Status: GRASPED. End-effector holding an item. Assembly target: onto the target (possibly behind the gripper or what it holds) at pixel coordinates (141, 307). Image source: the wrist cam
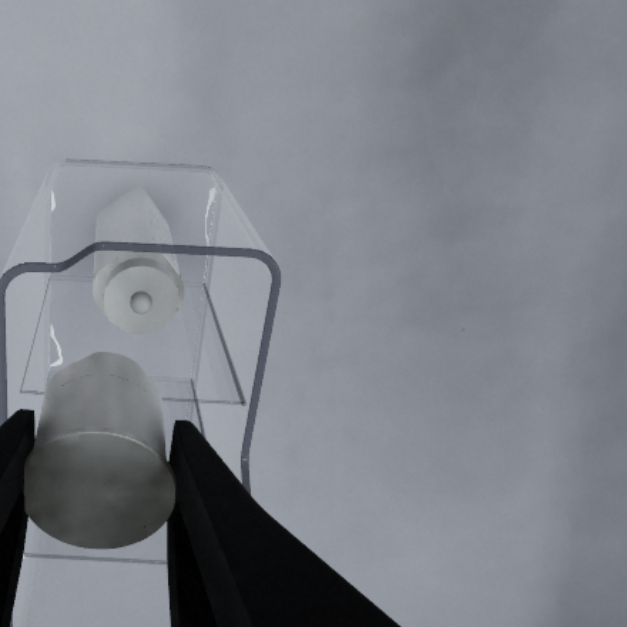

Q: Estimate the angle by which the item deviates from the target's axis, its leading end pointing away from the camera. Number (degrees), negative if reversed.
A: -3
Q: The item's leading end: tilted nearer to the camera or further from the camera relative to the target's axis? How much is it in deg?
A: Nearer, 3°
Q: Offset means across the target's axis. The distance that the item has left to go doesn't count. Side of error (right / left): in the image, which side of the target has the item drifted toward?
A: Left
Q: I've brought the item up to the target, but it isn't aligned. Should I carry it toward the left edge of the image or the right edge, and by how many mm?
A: The right edge, 9.0 mm
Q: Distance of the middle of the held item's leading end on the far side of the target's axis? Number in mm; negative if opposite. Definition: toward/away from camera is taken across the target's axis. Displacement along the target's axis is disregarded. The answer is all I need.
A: 5.2
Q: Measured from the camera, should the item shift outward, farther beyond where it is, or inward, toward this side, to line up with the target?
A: Inward
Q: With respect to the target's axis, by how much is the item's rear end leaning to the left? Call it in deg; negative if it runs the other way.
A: 1
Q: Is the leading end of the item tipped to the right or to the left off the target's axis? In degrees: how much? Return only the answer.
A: Right, 1°
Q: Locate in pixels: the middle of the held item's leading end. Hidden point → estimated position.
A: [103, 402]
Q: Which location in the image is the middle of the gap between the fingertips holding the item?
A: [102, 440]
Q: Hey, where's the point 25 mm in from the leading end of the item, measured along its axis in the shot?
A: [97, 489]
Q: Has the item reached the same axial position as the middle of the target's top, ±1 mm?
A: No
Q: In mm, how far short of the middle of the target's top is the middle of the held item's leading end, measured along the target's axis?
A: 34.2 mm
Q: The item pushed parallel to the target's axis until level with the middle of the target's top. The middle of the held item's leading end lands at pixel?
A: [105, 326]
